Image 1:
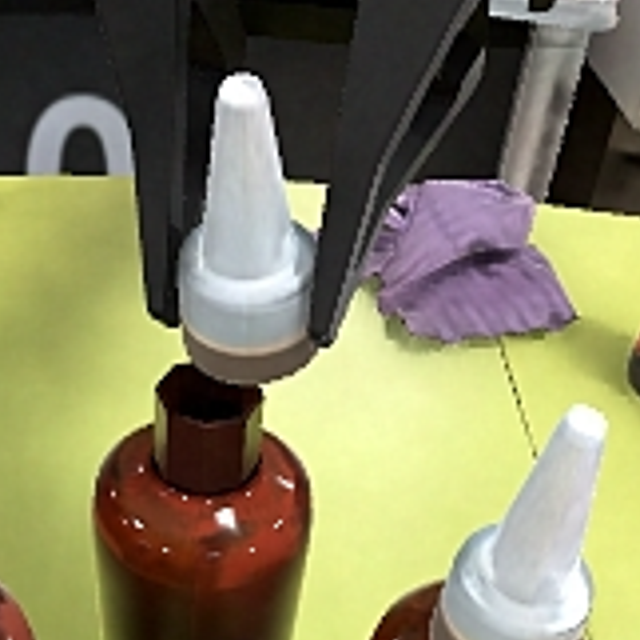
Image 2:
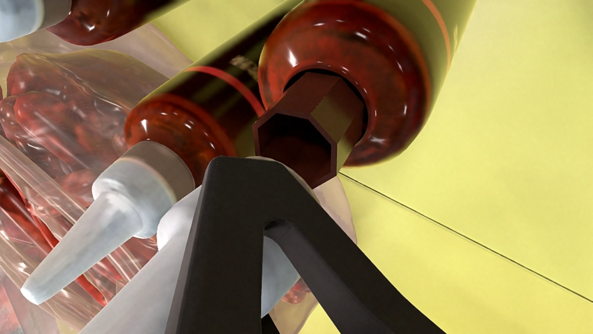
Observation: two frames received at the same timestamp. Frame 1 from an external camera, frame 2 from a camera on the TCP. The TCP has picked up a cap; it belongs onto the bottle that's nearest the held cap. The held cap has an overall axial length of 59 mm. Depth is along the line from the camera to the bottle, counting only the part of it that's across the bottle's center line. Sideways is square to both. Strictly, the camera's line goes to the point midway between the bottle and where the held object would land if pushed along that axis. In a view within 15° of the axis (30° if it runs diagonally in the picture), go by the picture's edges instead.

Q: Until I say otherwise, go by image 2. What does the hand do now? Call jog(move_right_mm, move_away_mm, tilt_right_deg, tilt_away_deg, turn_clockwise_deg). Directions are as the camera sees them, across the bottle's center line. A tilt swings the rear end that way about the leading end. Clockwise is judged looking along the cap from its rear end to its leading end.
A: jog(-4.5, -7.1, 10, 5, 0)
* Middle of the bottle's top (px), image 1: x=209, y=391
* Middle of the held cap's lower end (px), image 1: x=253, y=334
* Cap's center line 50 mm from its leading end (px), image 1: x=241, y=124
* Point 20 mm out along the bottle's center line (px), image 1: x=214, y=312
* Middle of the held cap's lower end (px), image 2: x=271, y=213
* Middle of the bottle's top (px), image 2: x=293, y=150
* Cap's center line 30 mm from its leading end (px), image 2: x=174, y=300
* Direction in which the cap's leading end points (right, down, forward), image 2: [0.51, -0.41, 0.76]
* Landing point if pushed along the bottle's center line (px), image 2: x=296, y=179
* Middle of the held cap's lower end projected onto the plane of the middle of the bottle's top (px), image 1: x=248, y=384

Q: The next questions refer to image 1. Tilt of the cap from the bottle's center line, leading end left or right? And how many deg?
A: Right, 6°

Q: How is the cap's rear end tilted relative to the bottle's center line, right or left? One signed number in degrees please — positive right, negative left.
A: -6
